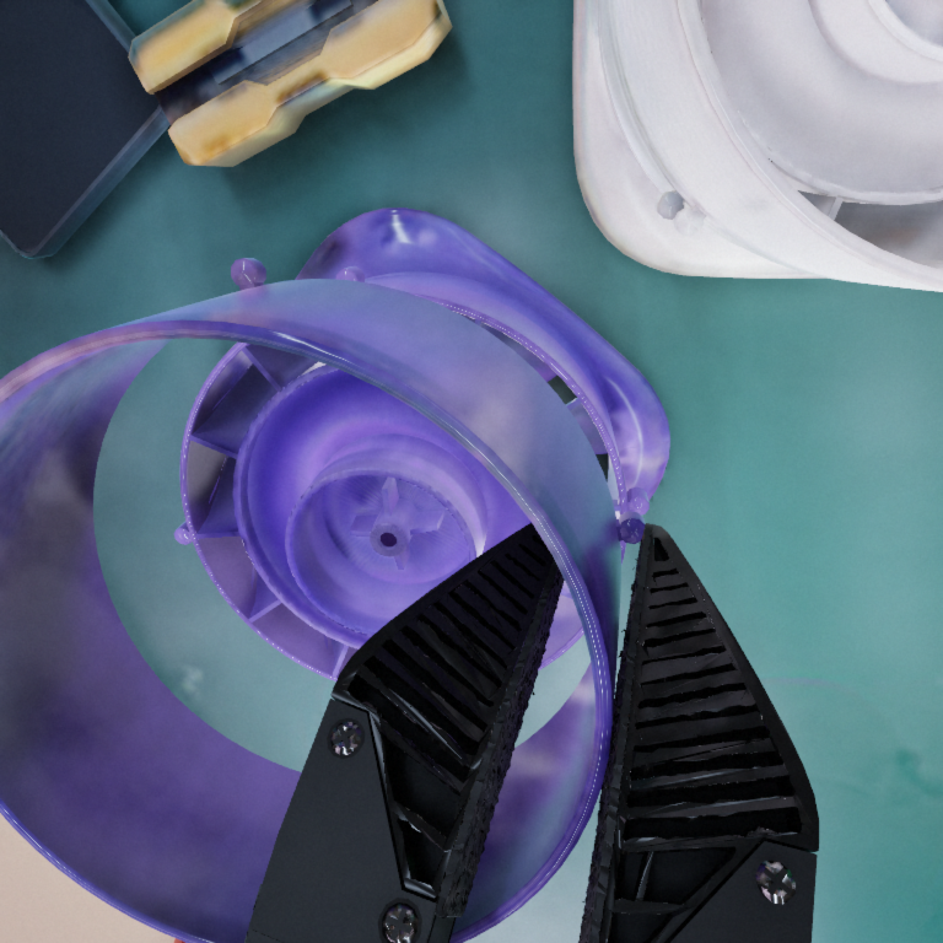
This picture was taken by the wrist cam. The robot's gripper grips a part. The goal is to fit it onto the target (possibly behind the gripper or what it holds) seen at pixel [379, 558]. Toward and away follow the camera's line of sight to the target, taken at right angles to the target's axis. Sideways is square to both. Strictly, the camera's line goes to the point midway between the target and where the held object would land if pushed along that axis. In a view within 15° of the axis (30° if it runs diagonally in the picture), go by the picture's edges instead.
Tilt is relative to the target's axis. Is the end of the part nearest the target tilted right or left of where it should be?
right

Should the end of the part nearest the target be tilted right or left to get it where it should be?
left

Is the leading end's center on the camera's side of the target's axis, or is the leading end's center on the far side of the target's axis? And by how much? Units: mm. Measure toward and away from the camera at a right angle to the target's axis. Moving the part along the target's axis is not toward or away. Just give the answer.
camera's side, 3.5 mm

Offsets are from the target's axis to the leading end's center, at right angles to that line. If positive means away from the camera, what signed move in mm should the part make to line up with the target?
+3.5 mm

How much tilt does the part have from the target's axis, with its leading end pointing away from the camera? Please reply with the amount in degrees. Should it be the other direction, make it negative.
6

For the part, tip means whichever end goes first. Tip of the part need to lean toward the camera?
Yes

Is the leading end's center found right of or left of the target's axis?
left

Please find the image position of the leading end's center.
(339, 565)

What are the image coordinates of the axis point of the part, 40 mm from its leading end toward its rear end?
(262, 664)

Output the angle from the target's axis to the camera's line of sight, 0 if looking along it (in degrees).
35°

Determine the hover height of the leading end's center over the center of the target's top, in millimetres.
14.7 mm

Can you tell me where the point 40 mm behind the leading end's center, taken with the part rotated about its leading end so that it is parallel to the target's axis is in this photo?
(269, 687)

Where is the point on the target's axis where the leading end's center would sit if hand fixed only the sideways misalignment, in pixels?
(363, 591)

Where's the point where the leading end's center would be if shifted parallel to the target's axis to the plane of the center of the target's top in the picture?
(357, 534)

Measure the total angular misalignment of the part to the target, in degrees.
7°
